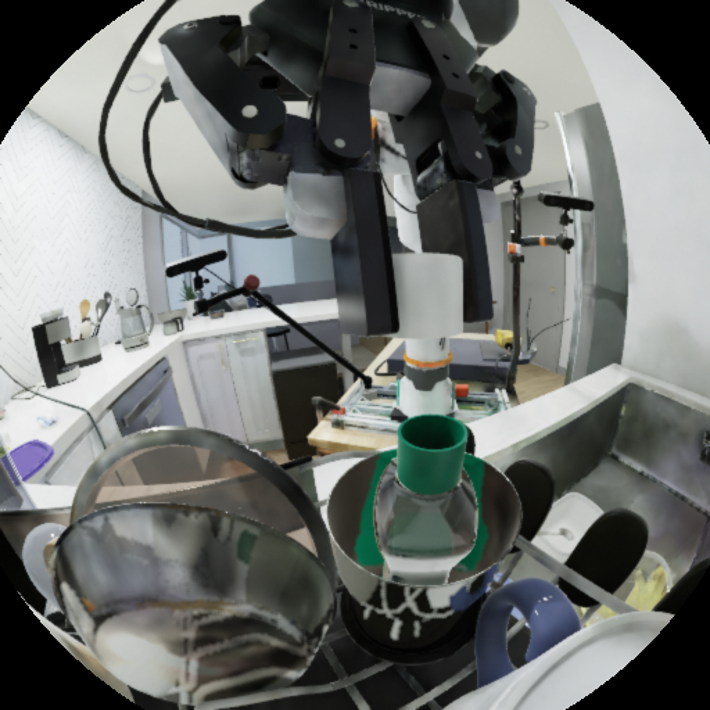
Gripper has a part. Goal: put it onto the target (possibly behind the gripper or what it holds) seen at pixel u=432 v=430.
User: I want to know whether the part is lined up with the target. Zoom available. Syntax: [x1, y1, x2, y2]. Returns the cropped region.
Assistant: [280, 170, 580, 470]
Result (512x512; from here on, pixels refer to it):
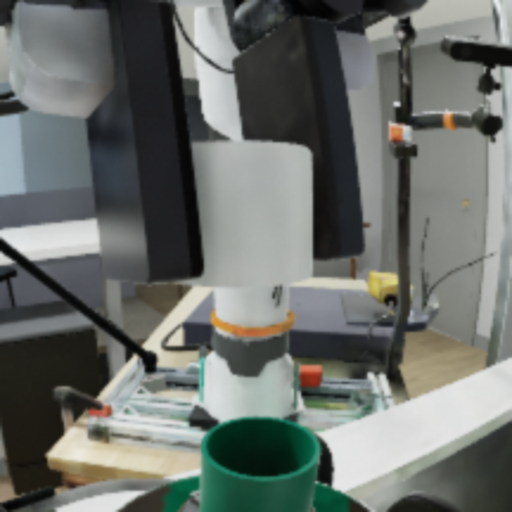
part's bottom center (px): (233, 272)
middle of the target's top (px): (261, 444)
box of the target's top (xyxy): [200, 415, 320, 480]
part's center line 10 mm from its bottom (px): (232, 204)
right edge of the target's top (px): (321, 445)
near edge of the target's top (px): (260, 480)
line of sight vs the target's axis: 58.0 degrees
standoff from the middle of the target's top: 28.8 mm
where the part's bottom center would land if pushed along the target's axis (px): (231, 442)
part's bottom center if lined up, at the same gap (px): (267, 273)
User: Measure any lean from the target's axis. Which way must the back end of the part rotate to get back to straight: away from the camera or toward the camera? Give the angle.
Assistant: Toward the camera, 2.5°
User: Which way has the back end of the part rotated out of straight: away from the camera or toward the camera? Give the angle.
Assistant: Away from the camera, 2.5°
